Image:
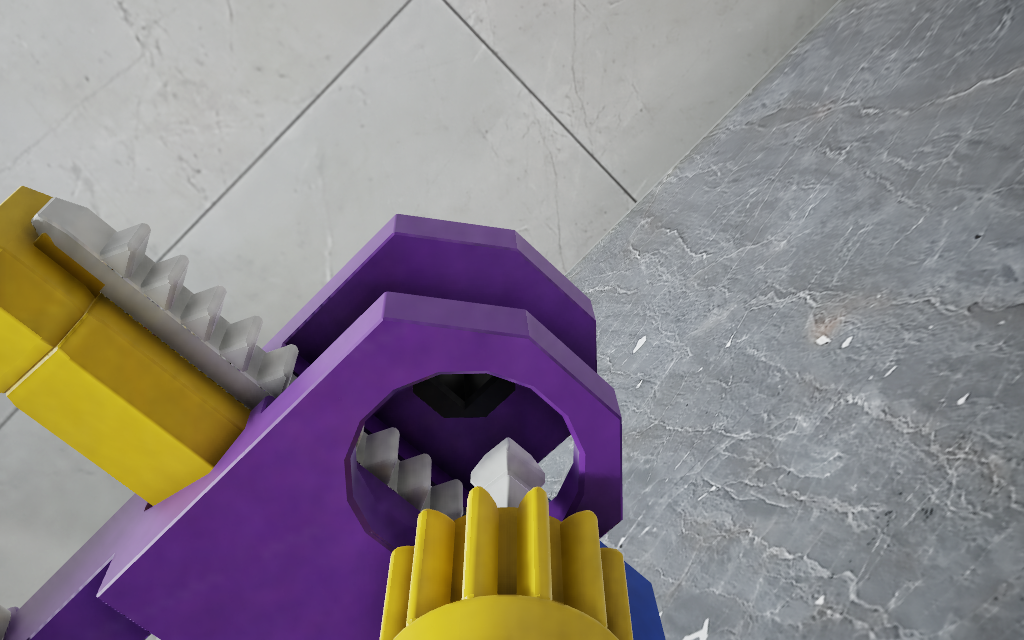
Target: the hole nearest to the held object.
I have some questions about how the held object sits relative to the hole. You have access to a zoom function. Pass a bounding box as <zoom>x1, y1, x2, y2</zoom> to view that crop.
<zoom>330, 240, 730, 640</zoom>
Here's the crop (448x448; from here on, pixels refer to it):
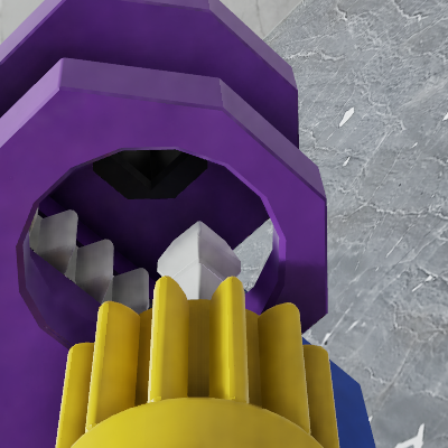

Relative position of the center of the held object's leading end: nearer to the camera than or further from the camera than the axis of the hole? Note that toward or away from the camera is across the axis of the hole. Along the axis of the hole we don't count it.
Further

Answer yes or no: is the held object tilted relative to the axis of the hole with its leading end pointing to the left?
No

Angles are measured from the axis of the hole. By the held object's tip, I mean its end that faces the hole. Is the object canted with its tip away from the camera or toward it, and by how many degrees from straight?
Tip toward the camera, 5°

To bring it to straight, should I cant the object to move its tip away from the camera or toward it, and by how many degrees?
Tip away from the camera, 5°
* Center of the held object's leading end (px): [199, 240]
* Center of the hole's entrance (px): [149, 148]
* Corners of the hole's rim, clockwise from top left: [108, 148], [149, 111], [190, 147], [149, 184]
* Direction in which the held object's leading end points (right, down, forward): [0.00, -0.51, 0.86]
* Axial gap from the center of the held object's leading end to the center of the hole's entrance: 19.6 mm
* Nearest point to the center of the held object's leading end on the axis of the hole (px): [151, 227]
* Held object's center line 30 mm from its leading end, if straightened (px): [214, 407]
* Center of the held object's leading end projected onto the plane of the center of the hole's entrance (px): [192, 160]
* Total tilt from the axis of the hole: 6°
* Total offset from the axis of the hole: 5.9 mm
